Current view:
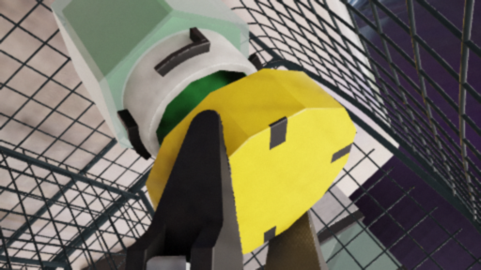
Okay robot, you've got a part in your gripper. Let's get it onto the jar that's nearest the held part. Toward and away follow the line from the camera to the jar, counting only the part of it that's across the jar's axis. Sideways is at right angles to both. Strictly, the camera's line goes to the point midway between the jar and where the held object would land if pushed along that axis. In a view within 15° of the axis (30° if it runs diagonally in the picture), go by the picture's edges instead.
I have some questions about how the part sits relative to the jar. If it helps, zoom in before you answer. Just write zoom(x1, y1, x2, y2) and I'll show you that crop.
zoom(80, 0, 340, 260)
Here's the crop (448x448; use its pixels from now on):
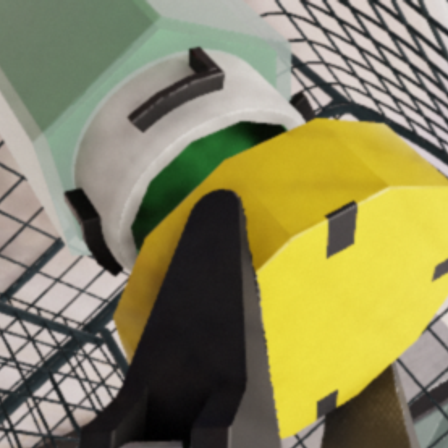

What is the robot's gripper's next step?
It's lined up and straight, so push it straight on.
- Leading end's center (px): [274, 262]
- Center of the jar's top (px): [224, 205]
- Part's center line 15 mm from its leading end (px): [322, 320]
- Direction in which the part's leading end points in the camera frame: [-0.55, -0.64, 0.54]
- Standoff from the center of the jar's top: 17.8 mm
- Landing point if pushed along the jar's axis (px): [224, 202]
